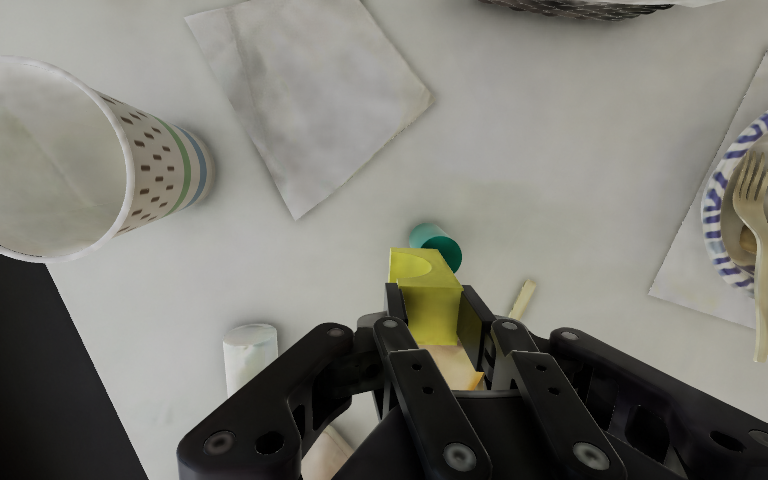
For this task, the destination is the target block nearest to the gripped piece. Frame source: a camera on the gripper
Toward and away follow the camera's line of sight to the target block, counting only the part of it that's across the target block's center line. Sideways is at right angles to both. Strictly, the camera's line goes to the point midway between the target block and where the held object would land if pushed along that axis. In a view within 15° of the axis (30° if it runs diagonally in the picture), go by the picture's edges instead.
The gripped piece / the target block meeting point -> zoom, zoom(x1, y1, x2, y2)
zoom(310, 180, 490, 360)
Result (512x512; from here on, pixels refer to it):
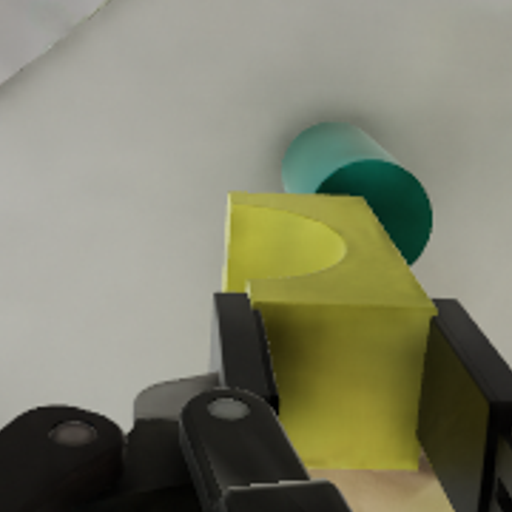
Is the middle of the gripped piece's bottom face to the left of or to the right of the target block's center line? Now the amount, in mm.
Left, 19 mm
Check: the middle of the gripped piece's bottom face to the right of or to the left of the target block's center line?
Left
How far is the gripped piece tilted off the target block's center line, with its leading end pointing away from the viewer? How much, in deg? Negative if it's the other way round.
-4
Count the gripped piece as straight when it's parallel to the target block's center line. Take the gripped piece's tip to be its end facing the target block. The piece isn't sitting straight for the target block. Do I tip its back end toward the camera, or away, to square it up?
Toward
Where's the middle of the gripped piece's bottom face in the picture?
(290, 256)
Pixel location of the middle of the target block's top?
(369, 222)
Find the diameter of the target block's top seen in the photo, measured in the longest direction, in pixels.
129 px
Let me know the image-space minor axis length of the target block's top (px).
122 px
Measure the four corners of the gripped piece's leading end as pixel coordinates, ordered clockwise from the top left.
(228, 190), (363, 195), (350, 320), (220, 316)
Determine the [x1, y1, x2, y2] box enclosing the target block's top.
[306, 159, 433, 284]
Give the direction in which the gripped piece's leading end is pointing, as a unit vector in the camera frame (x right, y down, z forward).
[-0.05, -0.27, 0.96]
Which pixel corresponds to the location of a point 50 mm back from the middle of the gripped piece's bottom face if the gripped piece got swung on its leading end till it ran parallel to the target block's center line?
(323, 338)
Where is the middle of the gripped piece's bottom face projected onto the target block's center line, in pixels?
(373, 226)
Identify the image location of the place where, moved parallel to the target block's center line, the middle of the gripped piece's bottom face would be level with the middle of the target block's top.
(288, 252)
